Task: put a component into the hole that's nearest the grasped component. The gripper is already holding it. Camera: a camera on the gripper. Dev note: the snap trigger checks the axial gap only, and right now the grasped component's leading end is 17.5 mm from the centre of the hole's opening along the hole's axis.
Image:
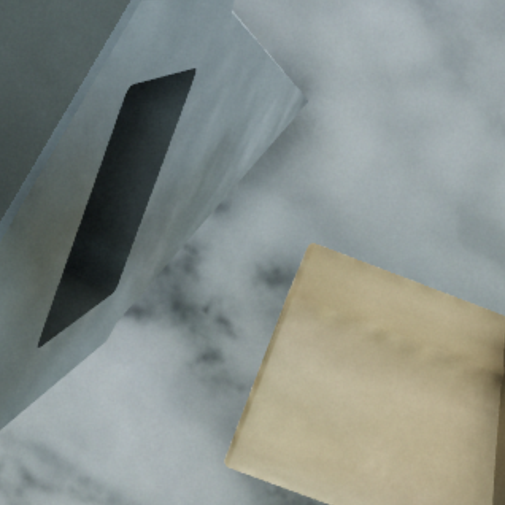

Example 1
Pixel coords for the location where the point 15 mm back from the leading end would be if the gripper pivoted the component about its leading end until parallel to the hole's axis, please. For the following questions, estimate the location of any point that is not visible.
[380, 403]

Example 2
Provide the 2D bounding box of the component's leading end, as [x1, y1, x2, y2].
[221, 238, 310, 468]

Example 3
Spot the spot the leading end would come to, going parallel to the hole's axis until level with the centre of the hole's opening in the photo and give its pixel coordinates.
[135, 290]

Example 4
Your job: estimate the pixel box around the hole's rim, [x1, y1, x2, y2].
[35, 67, 198, 351]

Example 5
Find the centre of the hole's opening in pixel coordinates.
[121, 201]

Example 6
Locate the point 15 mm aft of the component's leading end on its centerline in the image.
[383, 394]

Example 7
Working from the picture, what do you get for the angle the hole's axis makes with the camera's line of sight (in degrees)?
73°

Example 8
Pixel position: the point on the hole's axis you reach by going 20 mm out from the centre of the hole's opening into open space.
[302, 284]

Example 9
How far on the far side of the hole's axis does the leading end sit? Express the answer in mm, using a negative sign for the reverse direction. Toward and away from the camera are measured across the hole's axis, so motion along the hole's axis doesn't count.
22

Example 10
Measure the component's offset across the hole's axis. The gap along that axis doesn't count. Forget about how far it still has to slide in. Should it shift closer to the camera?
Yes

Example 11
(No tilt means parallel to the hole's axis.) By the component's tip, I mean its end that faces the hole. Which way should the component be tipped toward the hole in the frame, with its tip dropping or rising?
rising

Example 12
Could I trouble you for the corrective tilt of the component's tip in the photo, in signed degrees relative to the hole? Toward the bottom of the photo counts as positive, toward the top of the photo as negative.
-4°

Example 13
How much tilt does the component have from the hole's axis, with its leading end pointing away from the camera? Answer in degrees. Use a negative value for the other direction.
-5

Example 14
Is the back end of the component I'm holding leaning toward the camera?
No.

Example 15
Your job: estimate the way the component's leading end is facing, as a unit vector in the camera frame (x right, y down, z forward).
[-0.93, -0.36, -0.05]

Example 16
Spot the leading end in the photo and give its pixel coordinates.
[266, 350]

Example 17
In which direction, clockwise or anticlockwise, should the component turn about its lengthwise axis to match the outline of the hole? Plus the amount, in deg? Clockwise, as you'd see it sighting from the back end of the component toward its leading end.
Clockwise, 7°
